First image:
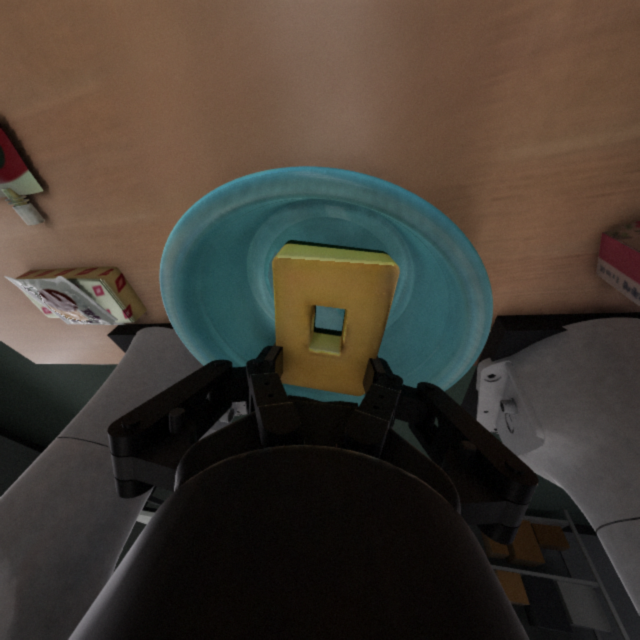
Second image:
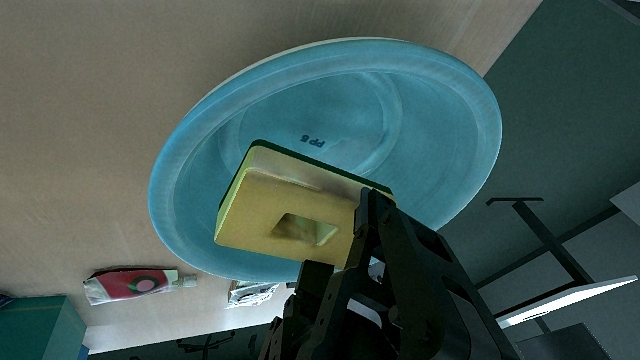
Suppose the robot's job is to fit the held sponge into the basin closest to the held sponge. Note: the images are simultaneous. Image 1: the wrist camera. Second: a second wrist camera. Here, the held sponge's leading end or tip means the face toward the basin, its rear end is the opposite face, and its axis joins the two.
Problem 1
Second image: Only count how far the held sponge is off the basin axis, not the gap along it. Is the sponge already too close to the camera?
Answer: Yes

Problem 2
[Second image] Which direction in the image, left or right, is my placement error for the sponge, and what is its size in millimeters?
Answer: Left, 18.0 mm

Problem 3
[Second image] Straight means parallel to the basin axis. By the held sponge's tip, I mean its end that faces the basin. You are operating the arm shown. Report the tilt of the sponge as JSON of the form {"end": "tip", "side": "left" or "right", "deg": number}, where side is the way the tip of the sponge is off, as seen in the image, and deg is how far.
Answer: {"end": "tip", "side": "right", "deg": 6}

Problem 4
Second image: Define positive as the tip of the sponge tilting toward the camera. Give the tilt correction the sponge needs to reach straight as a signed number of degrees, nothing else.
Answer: 6

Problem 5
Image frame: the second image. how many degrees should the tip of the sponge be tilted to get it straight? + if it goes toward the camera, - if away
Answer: +6°

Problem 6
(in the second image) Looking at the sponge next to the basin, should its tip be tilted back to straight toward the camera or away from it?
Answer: Its tip should be tilted back toward the camera.
